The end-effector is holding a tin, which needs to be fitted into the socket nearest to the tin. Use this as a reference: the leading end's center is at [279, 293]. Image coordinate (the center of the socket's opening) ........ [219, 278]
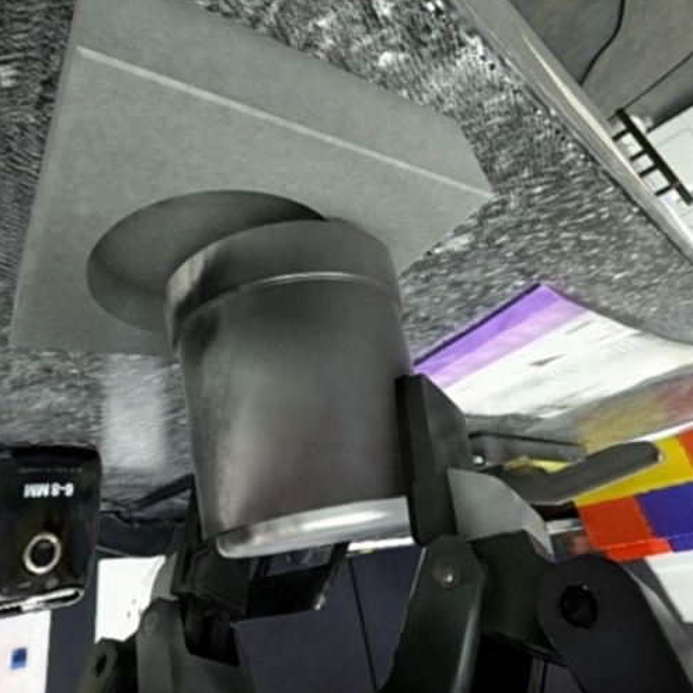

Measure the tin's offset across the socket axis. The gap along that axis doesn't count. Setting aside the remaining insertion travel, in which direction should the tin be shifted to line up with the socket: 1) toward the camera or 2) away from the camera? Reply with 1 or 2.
1
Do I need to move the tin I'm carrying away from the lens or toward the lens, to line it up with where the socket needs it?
I need to move it toward the lens.
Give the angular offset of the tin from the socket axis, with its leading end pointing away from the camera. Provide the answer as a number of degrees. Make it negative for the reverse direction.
-1
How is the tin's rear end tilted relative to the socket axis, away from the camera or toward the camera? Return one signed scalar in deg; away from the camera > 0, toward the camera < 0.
1
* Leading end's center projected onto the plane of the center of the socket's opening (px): [278, 284]
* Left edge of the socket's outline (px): [91, 297]
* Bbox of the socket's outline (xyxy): [85, 190, 343, 337]
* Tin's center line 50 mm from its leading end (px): [309, 449]
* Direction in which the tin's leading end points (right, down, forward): [-0.15, -0.85, 0.51]
